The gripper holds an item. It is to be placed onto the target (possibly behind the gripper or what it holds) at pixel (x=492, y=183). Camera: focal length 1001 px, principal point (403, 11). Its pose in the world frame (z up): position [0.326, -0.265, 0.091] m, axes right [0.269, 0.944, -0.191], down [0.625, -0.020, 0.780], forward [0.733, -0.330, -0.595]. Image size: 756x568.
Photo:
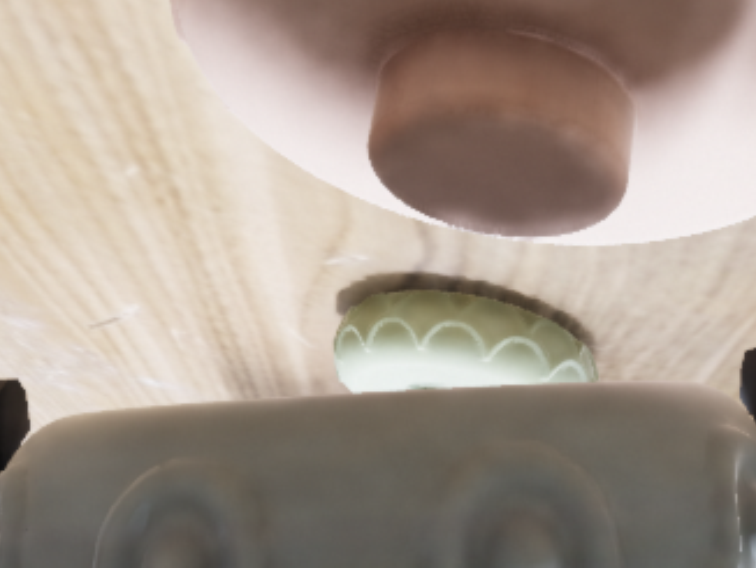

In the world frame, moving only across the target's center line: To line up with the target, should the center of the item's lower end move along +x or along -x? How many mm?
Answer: +x, 4 mm

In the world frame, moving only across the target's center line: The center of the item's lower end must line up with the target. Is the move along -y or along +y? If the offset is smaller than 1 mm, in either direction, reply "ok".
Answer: +y

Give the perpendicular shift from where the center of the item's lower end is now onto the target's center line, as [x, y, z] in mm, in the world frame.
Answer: [4.5, 5.0, 0.0]

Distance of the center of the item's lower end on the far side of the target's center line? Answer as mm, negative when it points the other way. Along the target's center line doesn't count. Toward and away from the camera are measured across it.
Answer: -3

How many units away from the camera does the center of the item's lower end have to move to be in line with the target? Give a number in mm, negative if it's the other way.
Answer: +3

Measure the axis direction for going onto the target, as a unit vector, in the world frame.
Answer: [0.00, 0.00, -1.00]

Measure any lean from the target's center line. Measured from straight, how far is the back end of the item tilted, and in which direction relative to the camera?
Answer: 15°, away from the camera

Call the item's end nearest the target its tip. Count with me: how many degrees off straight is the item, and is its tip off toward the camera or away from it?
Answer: 15 degrees, toward the camera.

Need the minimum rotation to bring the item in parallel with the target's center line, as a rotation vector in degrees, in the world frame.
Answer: [9, -18, 0]

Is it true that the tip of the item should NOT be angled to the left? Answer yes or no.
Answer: yes

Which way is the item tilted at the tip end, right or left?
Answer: Left

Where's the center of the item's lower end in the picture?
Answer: (384, 399)

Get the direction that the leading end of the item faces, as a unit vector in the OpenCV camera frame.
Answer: [-0.05, -0.92, 0.38]

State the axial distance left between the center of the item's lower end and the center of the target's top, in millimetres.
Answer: 23 mm

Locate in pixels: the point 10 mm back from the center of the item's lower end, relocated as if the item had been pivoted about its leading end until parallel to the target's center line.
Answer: (358, 531)

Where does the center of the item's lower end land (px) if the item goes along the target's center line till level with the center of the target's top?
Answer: (433, 158)
